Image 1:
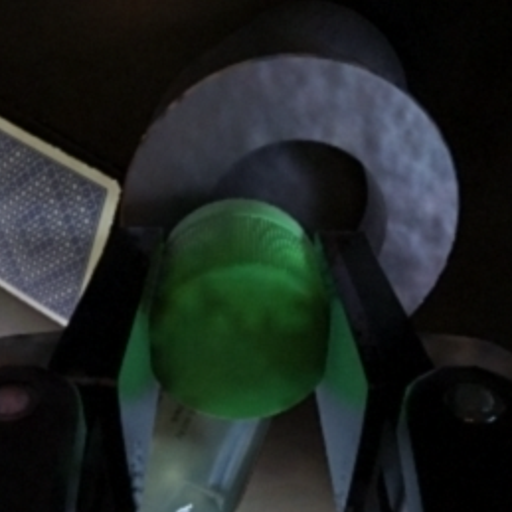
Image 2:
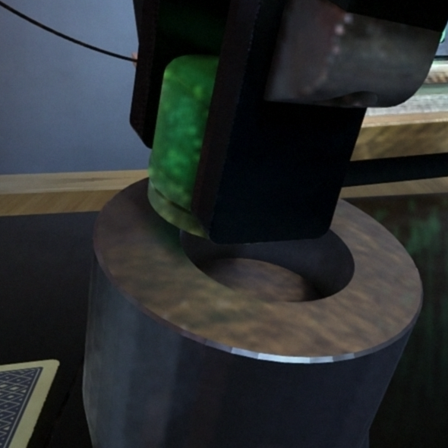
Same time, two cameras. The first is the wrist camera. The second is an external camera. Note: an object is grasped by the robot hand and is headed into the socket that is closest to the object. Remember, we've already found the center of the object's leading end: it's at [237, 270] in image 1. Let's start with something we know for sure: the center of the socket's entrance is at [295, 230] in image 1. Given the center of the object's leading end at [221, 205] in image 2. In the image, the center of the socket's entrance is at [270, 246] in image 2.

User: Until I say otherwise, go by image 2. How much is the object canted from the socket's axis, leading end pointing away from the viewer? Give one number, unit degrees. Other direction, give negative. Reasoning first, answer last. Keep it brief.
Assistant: If it were straight, the object would be seen about 60° from end-on
It's seen about 62° from end-on
Its back end leans 62 - 60 = 2° away from the viewer, so its leading end points toward the viewer
=> -2
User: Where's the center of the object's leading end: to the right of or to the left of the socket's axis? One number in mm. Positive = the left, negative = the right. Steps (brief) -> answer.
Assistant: Leading end at [221, 205], socket at [270, 246]
Gap along the axis ≈ 2.9 mm
Pushed straight in, it lands at [218, 219]
Its miss has a component of 56.2 px to the left
Scale that way ≈ 5.76 px/mm
Offset = 56.2 / 5.76 = 9.8 mm
=> 9.8
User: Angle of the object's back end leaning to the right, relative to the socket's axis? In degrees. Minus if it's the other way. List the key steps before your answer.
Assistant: Leading end at [221, 205]
10 mm back along its center line: [232, 154]
If it were straight, that would be at [231, 154]
The difference has a component of 1.2 px to the right
At about 6.14 px/mm, that's 1.2 / 6.14 = 0.2 mm
Its back end leans asin(0.2 / 10) = 1° that way, so its leading end points to the left
=> 1
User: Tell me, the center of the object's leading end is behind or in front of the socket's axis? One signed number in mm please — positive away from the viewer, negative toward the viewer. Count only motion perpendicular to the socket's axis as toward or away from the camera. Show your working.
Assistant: Image 2: leading end at [221, 205], socket at [270, 246]
Image 1: leading end at [237, 270], socket at [295, 230]
Let g be the gap along the axis, d the offset away from image 2's camera, and s the offset to the right in image 2
s ≈ -9.7 mm
In image 2 it looks 4.8 mm out along the axis: 0.85 g + 0.53 d + 0.03 s = 4.8
In image 1 it looks 3.7 mm out along the axis: 0.44 g - 0.67 d - 0.59 s = 3.7
Solving: g = 2.9 mm, d = 4.9 mm
=> 4.9
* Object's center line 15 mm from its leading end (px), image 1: [239, 320]
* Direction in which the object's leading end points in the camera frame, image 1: [0.04, -0.31, 0.95]
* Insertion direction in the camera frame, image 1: [0.03, -0.34, 0.94]
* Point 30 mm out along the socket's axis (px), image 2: [311, 82]
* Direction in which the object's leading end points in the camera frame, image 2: [-0.31, 0.80, 0.52]
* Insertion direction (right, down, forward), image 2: [-0.29, 0.79, 0.54]
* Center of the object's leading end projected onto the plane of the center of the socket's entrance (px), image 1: [237, 262]
